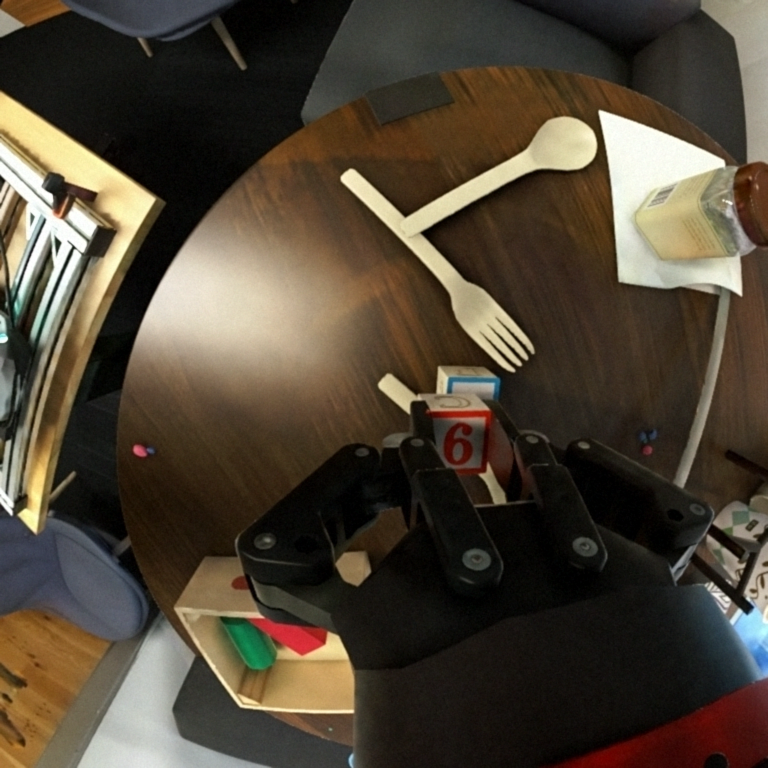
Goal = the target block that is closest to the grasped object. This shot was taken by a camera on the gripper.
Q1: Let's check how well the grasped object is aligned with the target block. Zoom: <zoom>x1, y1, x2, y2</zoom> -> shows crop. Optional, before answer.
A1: <zoom>320, 280, 540, 500</zoom>
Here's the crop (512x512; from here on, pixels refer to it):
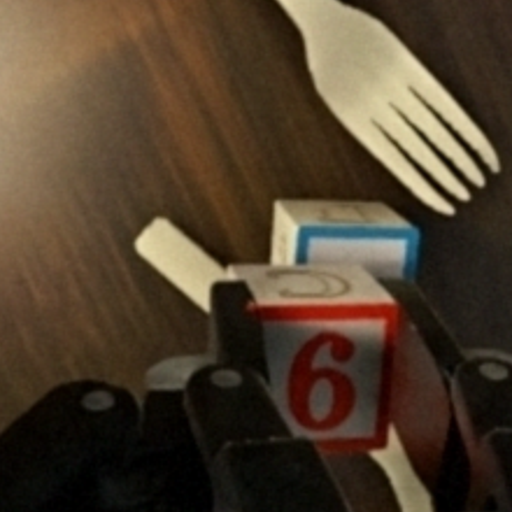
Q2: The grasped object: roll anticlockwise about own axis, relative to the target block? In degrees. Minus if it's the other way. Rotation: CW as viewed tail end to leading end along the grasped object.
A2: 1
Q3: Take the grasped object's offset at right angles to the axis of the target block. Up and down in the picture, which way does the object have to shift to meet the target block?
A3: Up
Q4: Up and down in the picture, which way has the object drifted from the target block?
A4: Down
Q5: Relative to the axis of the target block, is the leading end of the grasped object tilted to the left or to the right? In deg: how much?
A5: 0°
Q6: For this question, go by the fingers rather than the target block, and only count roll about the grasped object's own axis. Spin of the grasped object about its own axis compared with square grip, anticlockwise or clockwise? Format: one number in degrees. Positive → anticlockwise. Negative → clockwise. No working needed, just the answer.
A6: 0
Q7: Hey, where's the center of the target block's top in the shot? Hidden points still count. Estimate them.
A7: (353, 287)
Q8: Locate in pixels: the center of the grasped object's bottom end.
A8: (291, 330)
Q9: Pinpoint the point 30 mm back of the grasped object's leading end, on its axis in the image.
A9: (316, 381)
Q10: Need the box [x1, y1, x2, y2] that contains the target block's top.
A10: [287, 225, 419, 346]
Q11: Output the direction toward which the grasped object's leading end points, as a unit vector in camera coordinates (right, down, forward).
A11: [0.00, -0.22, 0.98]
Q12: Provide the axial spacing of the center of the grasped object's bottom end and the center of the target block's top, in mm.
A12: 12 mm
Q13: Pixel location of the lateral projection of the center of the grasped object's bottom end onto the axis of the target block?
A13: (365, 301)
